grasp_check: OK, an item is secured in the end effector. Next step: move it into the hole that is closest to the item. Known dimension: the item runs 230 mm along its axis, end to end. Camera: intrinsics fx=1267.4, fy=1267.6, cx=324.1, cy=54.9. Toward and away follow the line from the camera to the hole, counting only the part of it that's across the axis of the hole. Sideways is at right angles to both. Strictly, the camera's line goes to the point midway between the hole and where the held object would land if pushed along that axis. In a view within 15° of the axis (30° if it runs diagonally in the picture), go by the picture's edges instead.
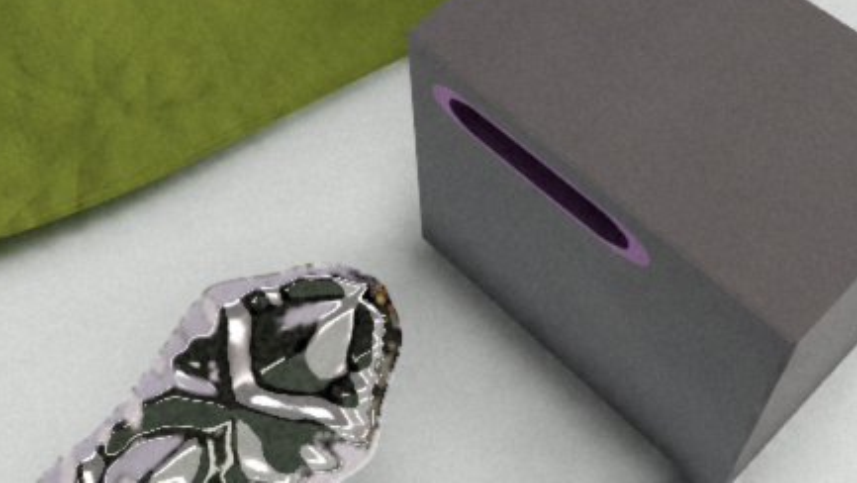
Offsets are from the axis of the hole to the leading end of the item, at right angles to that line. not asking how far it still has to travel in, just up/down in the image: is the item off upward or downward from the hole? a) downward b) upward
b
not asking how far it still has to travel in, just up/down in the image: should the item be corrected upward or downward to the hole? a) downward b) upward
a
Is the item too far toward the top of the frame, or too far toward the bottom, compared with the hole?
Too far toward the top
